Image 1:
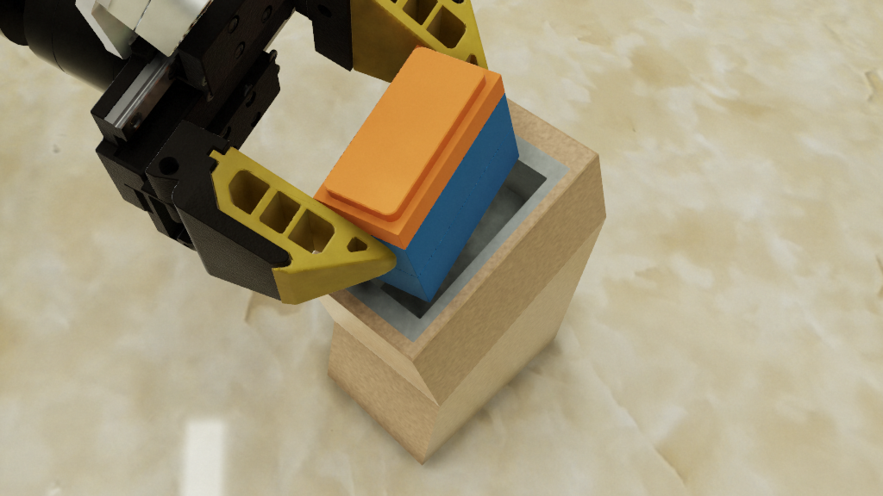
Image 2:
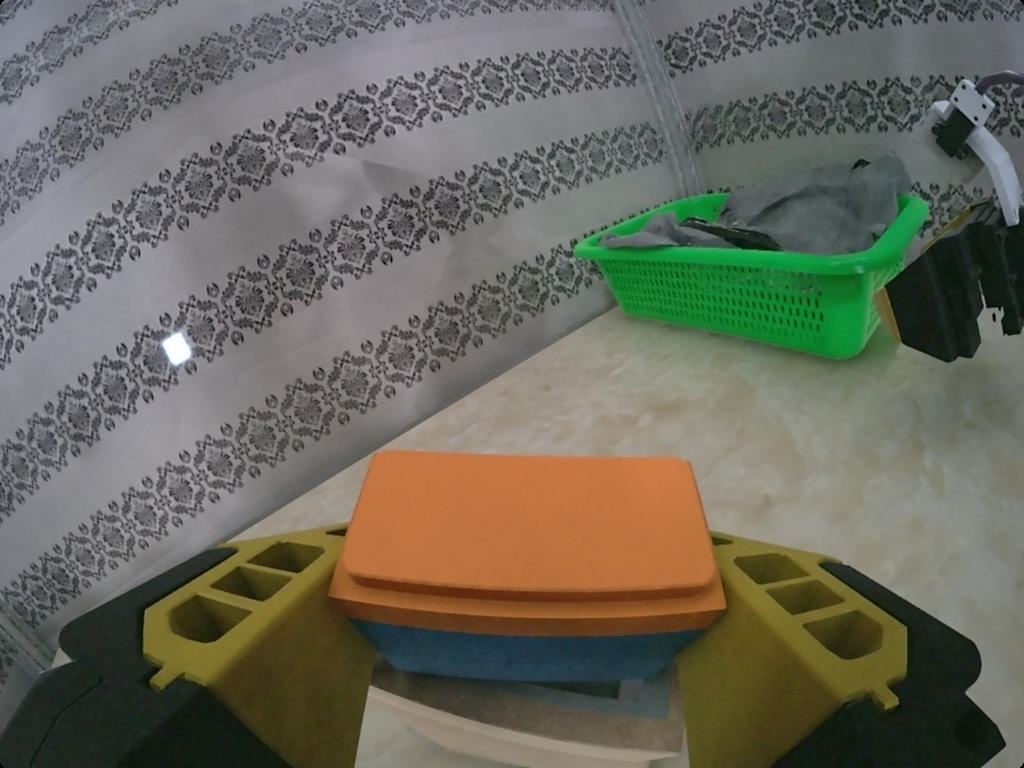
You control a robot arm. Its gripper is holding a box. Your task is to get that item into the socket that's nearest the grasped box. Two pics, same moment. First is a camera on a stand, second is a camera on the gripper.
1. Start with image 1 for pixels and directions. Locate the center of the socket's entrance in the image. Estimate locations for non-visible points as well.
(447, 220)
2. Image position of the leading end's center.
(437, 211)
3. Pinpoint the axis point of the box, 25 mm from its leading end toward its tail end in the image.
(422, 173)
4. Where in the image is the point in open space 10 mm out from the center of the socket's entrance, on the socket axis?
(441, 206)
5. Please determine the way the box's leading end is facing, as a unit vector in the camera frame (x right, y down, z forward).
[0.19, 0.46, 0.87]
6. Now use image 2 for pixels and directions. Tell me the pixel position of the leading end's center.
(525, 623)
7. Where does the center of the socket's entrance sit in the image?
(525, 618)
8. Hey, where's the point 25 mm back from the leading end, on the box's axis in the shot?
(527, 585)
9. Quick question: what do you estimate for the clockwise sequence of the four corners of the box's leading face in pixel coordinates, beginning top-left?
(414, 563), (640, 570), (652, 677), (394, 669)
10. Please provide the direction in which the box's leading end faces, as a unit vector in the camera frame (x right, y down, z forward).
[0.01, 0.77, 0.63]
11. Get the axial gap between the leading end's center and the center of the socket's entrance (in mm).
4
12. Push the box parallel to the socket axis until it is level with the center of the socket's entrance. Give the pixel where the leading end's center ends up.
(525, 628)
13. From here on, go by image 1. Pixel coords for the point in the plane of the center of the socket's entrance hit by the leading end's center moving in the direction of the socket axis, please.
(439, 217)
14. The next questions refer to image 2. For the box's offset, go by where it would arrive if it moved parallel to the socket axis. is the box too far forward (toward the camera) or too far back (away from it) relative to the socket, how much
too far forward, 3 mm
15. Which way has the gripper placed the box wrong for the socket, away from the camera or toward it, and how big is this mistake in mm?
Toward the camera, 3 mm.
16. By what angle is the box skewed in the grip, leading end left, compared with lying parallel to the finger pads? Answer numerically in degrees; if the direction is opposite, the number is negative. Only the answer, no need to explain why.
0
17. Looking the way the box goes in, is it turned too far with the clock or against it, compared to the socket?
Against it
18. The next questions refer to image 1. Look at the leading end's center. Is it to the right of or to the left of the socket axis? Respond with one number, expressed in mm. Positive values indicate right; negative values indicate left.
-2
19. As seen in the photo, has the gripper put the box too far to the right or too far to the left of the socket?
It has put it too far to the left.
